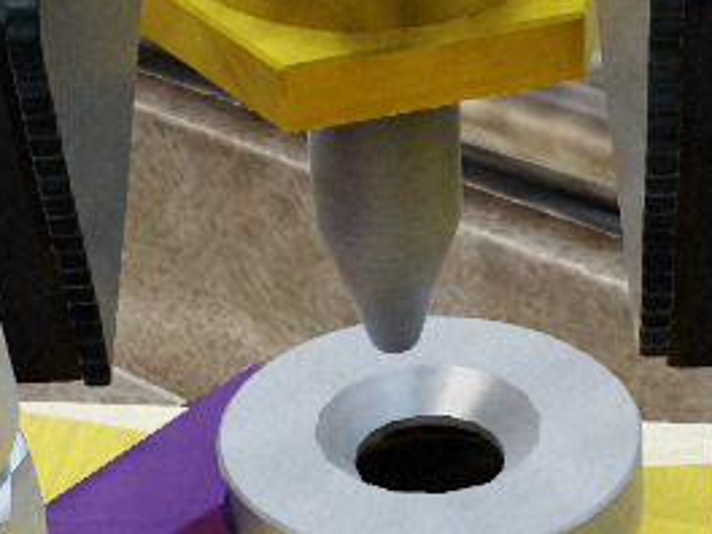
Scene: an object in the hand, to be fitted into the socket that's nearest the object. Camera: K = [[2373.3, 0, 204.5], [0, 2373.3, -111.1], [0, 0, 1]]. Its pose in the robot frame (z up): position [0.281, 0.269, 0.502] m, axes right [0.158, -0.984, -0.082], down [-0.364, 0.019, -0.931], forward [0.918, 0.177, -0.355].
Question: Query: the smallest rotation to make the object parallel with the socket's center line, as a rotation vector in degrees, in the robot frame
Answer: [-2, 14, 0]
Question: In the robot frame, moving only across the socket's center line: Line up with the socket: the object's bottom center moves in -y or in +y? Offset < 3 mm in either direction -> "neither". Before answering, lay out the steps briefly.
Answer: Move right ≈ 1.9 mm, along [0.11, -0.99, 0.00]
Move away from the camera ≈ -0.2 mm, along [0.99, 0.11, 0.00]
y: 1.9 × -0.99 + -0.2 × 0.11 = -1.9 mm
Answer: neither
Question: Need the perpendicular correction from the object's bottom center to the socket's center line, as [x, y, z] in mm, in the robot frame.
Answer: [0.0, -1.9, 0.0]
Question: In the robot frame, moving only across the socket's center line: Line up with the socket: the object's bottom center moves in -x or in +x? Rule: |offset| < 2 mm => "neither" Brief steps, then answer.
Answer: Move right ≈ 1.9 mm, along [0.11, -0.99, 0.00]
Move away from the camera ≈ -0.2 mm, along [0.99, 0.11, 0.00]
x: 1.9 × 0.11 + -0.2 × 0.99 = 0.0 mm
Answer: neither
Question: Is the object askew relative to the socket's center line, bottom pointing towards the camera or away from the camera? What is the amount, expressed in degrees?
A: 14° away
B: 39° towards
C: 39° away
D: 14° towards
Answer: A
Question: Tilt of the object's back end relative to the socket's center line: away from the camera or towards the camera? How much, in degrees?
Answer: 14° towards
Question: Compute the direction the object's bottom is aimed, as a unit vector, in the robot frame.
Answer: [0.24, 0.03, -0.97]
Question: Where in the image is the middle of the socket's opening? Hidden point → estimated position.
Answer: [427, 426]
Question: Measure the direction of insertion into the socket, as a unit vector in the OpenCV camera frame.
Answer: [0.08, 0.93, 0.36]
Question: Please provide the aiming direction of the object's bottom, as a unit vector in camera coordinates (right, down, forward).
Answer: [0.08, 0.81, 0.57]
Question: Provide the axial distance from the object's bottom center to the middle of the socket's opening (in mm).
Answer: 7.5
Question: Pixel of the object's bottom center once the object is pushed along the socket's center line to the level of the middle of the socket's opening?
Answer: [400, 426]
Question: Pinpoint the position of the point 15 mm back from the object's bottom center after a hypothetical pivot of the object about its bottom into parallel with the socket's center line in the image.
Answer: [382, 142]
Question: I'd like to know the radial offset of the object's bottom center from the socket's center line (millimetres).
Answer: 1.9
